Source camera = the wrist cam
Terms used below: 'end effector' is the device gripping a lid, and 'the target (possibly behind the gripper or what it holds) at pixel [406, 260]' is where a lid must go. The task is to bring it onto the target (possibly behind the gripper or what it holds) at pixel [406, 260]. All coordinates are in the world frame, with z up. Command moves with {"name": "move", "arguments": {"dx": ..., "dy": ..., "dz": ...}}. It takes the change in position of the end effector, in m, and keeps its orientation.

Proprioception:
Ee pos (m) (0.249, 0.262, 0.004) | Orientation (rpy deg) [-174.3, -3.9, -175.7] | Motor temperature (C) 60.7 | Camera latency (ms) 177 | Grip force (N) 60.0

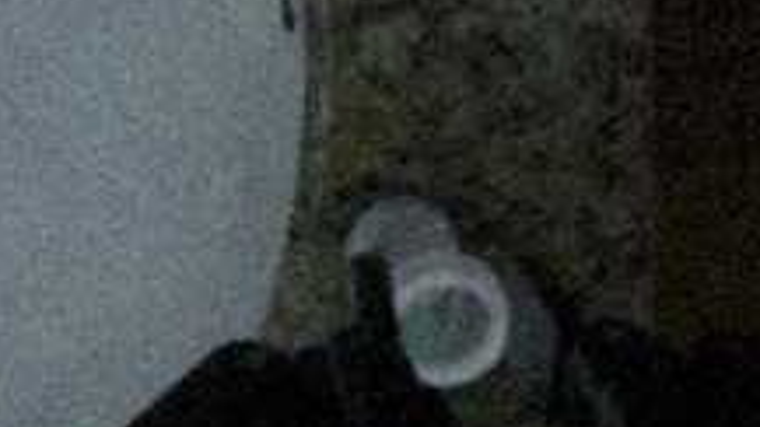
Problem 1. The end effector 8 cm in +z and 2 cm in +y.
{"name": "move", "arguments": {"dx": 0.000, "dy": 0.020, "dz": 0.080}}
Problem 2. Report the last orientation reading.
[-174.3, -3.9, -175.7]
